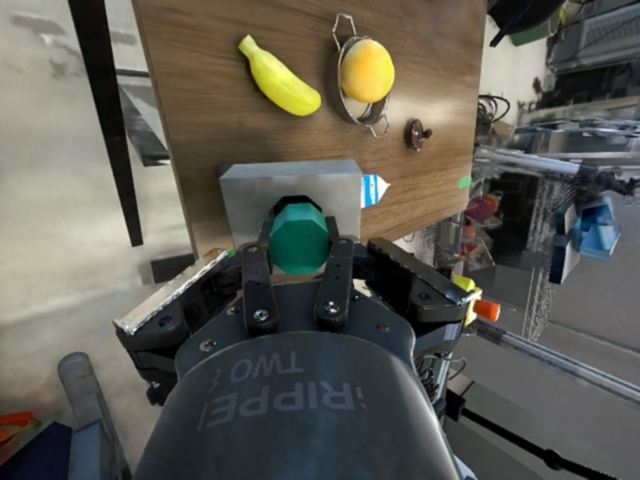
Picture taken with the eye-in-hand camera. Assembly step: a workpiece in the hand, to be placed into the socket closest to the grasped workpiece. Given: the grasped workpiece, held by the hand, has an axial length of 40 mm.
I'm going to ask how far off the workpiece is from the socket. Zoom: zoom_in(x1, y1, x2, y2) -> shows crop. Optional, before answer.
zoom_in(230, 160, 340, 270)
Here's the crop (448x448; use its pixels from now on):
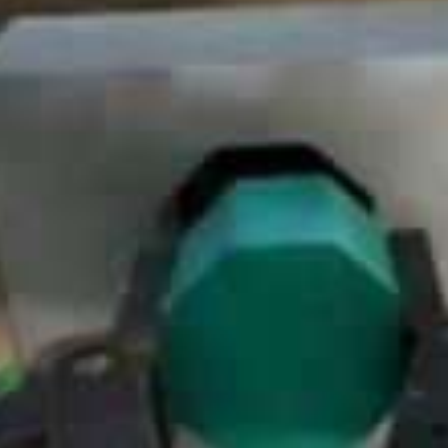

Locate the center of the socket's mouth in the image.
(269, 245)

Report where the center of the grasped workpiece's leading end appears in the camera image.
(286, 273)

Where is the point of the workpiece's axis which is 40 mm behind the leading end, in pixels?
(285, 364)

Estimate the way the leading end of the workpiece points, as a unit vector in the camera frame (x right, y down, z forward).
[-0.06, -0.39, 0.92]

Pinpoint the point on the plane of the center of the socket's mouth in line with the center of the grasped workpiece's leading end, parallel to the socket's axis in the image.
(286, 264)

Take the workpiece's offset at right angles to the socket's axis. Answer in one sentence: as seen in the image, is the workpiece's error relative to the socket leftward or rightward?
Its error is rightward.

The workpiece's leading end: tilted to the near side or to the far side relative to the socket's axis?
far side

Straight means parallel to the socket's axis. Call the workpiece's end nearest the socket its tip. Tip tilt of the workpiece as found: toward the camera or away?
As found, the tip is tilted 6° away from the camera.

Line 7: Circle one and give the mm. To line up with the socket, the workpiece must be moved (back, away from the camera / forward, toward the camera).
Forward, toward the camera, 4 mm
